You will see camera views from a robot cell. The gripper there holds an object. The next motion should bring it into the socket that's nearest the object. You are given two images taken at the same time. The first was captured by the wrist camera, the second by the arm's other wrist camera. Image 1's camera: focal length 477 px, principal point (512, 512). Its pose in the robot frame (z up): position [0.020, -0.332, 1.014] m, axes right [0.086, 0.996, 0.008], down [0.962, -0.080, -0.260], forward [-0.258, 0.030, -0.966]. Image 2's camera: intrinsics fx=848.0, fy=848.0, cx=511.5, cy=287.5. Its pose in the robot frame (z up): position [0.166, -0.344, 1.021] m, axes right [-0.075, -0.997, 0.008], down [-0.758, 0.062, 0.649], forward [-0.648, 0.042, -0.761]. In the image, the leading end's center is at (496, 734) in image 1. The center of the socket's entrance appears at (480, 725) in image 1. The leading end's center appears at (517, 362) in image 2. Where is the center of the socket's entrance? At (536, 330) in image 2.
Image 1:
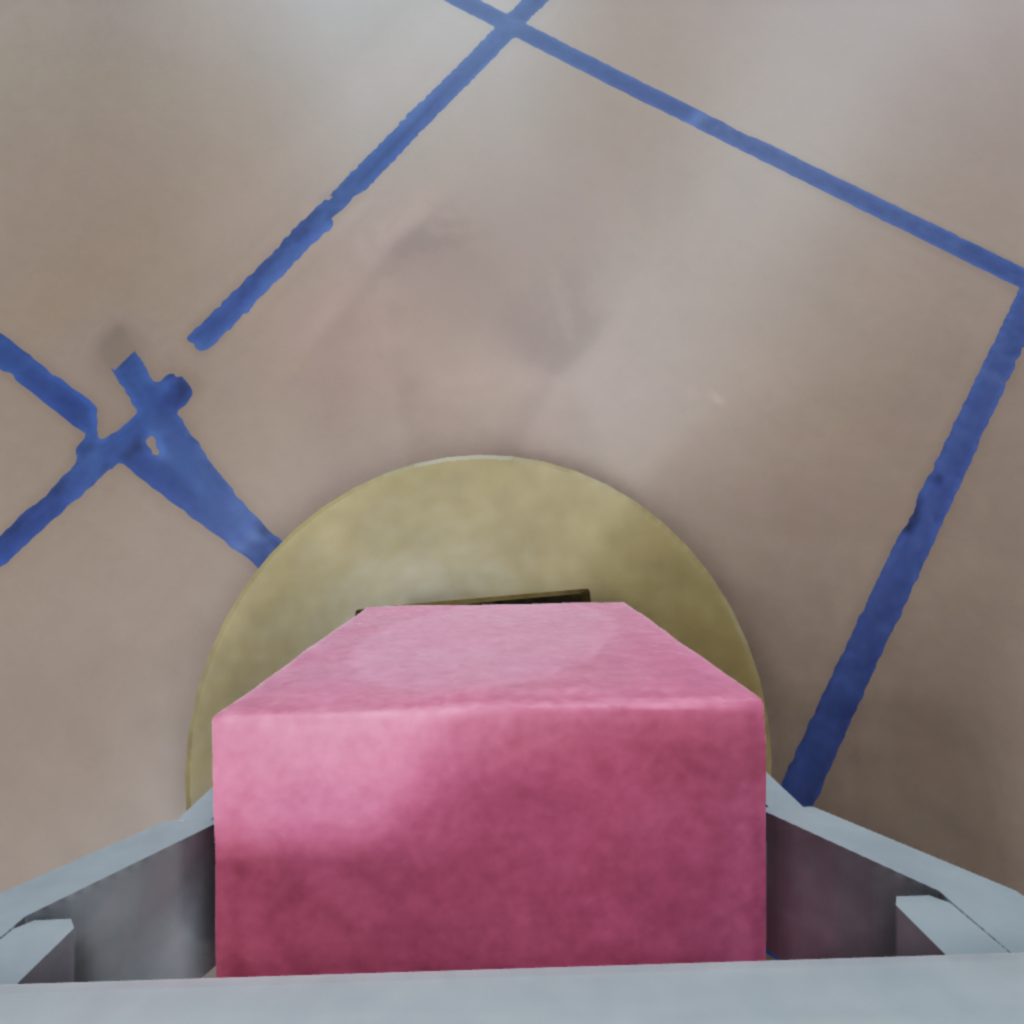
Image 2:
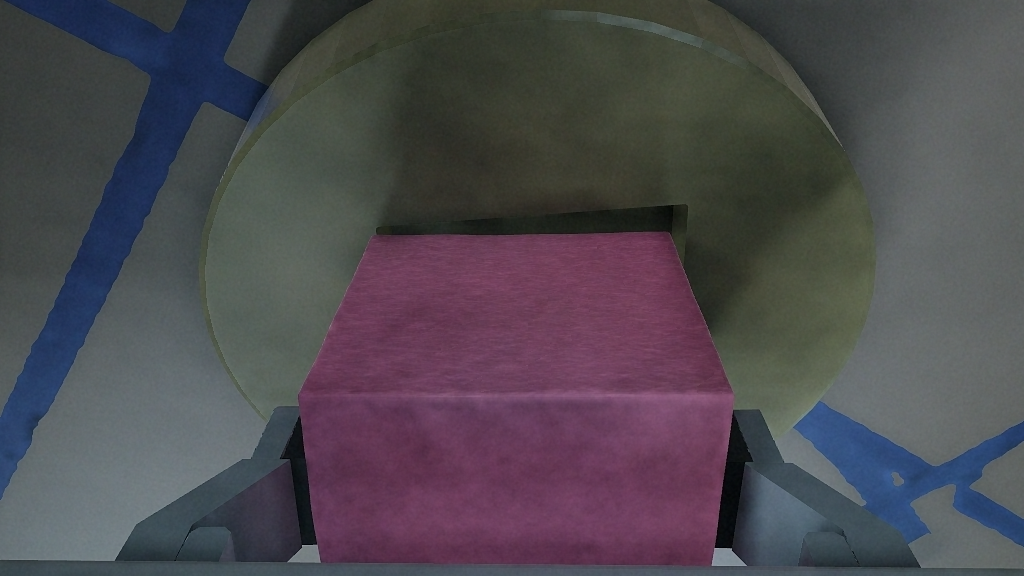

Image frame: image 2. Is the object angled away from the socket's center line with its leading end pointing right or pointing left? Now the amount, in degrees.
0°

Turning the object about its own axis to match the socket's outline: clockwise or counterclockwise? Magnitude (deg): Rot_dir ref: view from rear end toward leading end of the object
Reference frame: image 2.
4° counterclockwise

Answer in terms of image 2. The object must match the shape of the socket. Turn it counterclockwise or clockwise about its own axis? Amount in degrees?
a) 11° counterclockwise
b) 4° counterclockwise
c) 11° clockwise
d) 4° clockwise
b

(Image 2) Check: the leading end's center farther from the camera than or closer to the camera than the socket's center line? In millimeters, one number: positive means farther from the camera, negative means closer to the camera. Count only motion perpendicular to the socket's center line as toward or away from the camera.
-0.4

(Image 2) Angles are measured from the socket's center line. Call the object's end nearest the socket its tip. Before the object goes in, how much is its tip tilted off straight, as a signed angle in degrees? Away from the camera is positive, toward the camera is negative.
+15°

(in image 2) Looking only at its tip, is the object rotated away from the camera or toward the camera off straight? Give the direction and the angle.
Away from the camera, 15°
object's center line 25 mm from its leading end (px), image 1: (495, 800)
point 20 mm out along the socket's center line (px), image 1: (475, 742)
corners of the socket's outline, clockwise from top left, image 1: (353, 608), (589, 588), (623, 857), (353, 885)
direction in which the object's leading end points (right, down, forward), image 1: [-0.02, 0.01, 1.00]
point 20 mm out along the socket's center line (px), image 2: (539, 399)
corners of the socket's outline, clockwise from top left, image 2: (369, 225), (688, 204), (672, 416), (416, 431)
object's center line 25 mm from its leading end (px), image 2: (517, 432)
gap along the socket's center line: 9.7 mm
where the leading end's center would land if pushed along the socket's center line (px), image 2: (517, 330)
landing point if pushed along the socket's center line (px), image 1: (497, 726)

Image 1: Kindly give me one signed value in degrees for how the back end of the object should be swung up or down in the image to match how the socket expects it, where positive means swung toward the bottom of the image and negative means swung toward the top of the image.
-15°

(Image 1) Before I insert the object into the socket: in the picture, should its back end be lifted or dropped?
Lifted

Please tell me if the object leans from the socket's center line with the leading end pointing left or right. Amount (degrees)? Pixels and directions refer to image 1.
1° left
